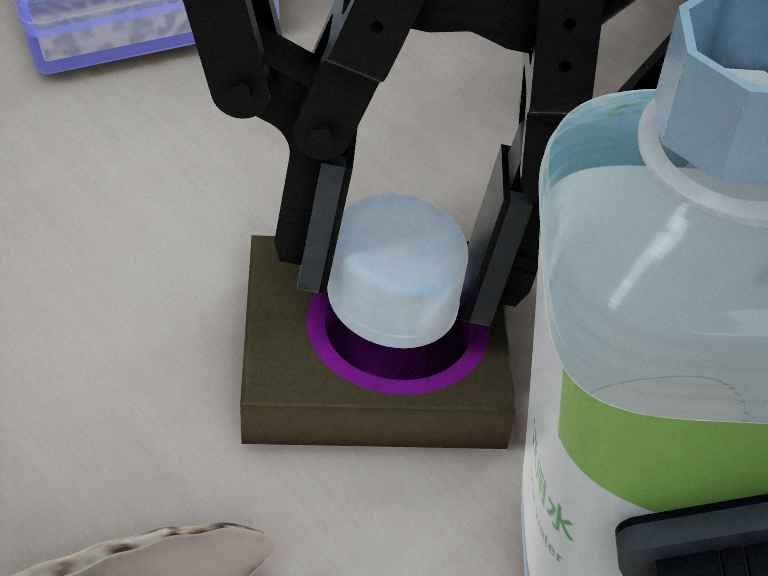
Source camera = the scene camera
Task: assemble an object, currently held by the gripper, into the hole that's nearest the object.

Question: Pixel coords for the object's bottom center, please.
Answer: (392, 295)
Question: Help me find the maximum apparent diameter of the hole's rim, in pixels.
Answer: 147
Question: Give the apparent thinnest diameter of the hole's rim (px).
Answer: 110
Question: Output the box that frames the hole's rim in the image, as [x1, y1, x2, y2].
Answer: [324, 269, 472, 379]
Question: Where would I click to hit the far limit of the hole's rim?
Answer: (404, 268)
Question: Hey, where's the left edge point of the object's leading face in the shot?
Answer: (327, 283)
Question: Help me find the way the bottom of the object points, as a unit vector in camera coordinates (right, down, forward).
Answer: [-0.20, 0.64, 0.74]
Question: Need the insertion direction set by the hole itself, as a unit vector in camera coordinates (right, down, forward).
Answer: [-0.06, 0.66, 0.75]
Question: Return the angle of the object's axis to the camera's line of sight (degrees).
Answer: 42.0
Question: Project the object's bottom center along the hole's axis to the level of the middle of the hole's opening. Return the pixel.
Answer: (391, 310)
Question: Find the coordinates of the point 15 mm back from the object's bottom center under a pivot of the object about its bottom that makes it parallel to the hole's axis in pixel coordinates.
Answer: (397, 253)
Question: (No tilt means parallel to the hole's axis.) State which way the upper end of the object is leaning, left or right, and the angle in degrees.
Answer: Right, 7.9 degrees
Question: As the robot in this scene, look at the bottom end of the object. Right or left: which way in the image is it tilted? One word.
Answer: left
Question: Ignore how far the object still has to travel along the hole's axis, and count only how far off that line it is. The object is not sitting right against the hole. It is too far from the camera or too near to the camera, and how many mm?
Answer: Too far from the camera, by 3.6 mm.
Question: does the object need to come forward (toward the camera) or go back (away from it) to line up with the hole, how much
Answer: forward, 3.6 mm
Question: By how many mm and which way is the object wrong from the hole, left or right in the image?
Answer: 2.1 mm left
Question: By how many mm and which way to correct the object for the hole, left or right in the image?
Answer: 2.1 mm right
